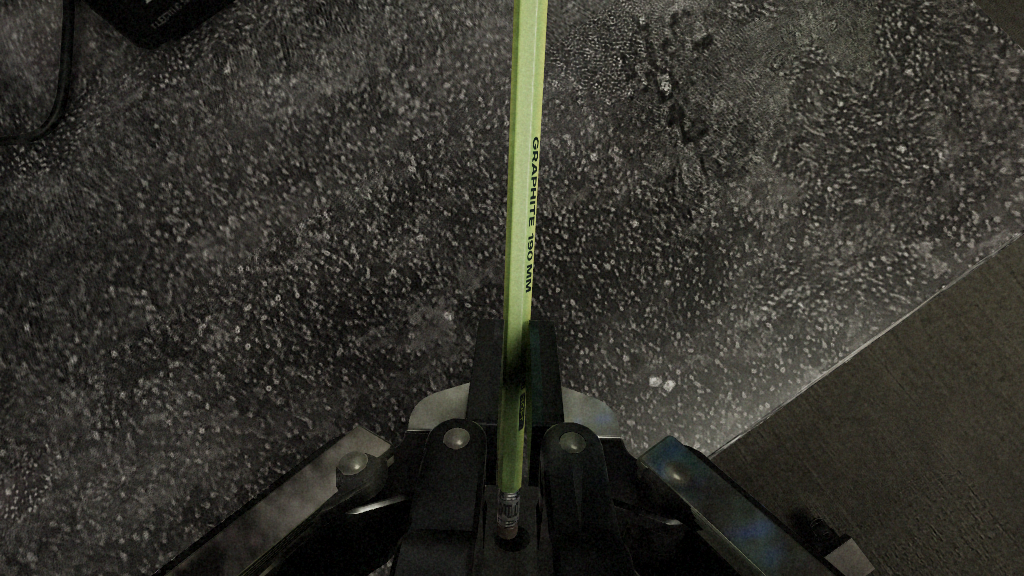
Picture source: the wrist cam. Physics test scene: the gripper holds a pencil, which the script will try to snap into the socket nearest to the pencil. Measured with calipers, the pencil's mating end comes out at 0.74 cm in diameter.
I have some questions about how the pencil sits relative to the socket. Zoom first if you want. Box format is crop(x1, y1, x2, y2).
crop(430, 440, 550, 560)
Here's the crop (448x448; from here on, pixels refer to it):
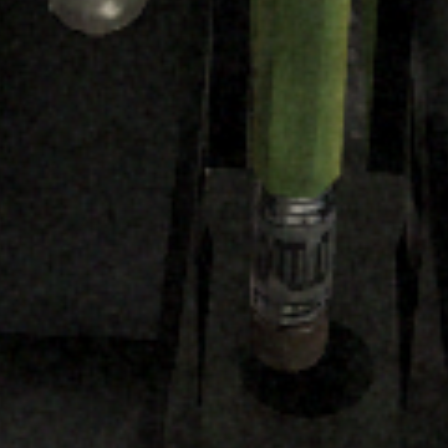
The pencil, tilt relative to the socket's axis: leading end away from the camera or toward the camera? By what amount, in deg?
away, 5°
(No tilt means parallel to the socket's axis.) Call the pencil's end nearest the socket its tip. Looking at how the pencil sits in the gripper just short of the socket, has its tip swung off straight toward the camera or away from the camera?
Its tip has swung 5° away from the camera.
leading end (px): [288, 343]
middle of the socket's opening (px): [306, 364]
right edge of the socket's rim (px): [374, 369]
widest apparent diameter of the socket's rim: 137 px
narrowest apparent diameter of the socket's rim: 101 px
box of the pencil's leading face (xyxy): [250, 313, 326, 375]
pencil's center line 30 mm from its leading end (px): [300, 66]
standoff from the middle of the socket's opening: 1.9 mm
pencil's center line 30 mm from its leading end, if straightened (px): [304, 46]
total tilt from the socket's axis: 5°
